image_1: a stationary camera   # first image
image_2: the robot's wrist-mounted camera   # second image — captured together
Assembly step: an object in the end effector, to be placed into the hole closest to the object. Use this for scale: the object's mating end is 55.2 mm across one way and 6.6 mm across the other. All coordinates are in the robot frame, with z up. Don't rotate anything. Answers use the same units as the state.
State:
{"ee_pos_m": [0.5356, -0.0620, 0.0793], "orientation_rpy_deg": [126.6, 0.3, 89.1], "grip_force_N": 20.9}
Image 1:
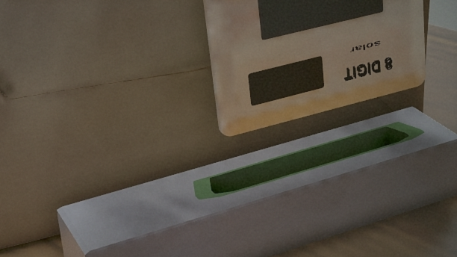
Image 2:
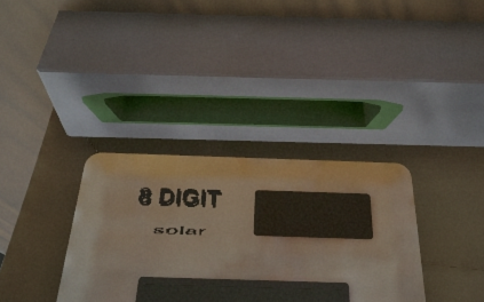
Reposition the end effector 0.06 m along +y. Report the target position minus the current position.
[0.0000, 0.0600, 0.0000]
